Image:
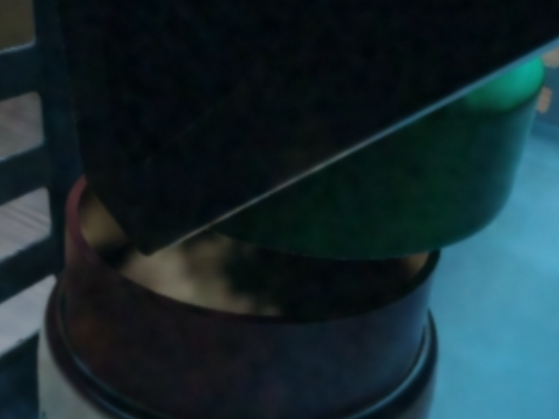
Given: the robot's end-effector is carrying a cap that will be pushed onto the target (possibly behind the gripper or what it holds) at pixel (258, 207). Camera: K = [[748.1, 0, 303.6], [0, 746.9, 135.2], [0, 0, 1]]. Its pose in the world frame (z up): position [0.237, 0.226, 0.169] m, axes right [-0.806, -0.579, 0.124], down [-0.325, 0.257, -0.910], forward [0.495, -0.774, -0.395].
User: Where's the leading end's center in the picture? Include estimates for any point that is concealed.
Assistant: [312, 131]

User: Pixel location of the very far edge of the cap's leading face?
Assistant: [318, 53]

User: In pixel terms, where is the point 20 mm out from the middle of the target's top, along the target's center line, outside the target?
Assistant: [272, 90]

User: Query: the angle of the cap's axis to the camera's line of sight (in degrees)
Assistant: 62°

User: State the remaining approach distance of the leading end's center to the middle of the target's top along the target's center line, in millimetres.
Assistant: 10 mm

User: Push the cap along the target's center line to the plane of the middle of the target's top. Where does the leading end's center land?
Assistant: [304, 183]

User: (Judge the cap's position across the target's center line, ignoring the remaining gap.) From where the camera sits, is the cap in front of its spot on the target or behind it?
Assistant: behind

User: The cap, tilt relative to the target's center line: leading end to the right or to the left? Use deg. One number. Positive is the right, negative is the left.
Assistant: -1

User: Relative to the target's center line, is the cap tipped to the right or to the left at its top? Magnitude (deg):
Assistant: right, 1°

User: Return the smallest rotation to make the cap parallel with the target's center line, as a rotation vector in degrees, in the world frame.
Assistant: [4, 4, 0]

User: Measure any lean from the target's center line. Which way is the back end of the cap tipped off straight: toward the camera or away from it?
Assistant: The back end is tipped toward the camera.

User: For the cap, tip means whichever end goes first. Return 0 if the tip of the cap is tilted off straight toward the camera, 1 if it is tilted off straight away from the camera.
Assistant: 1

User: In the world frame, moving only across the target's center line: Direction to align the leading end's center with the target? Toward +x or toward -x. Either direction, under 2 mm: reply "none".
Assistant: none

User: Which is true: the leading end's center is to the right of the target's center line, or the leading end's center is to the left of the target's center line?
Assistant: right

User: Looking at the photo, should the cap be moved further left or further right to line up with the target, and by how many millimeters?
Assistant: Further left, 7 mm

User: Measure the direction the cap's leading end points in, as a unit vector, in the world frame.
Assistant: [0.07, -0.07, -0.99]

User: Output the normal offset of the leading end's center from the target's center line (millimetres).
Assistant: 12 mm

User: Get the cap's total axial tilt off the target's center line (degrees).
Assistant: 6°
